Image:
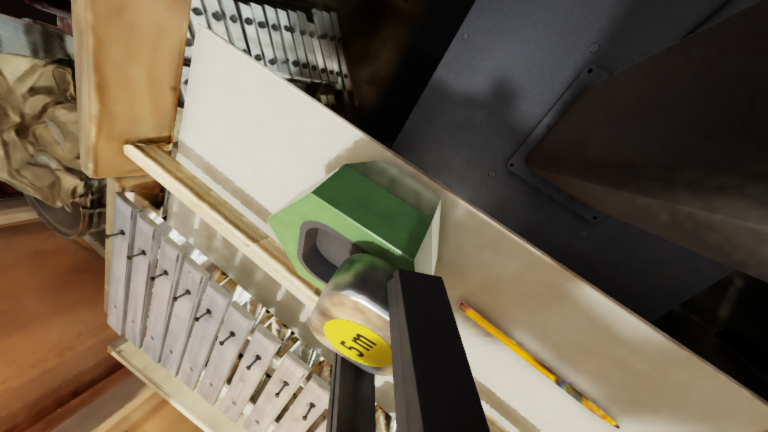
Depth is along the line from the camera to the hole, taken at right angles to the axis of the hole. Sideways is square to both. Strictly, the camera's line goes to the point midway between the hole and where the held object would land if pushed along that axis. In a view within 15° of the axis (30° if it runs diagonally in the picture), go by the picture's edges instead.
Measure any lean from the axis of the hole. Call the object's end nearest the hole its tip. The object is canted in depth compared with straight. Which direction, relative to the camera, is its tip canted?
Away from the camera

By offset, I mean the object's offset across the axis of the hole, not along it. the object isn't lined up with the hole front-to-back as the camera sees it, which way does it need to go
back, away from the camera

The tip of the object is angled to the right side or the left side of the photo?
It is angled to the left side.

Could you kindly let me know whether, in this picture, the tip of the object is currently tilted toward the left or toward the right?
The tip is tilted toward the left.

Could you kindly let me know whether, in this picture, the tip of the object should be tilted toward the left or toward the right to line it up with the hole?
The tip should be tilted toward the right.

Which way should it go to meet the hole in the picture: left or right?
Left

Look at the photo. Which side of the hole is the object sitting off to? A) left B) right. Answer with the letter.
B
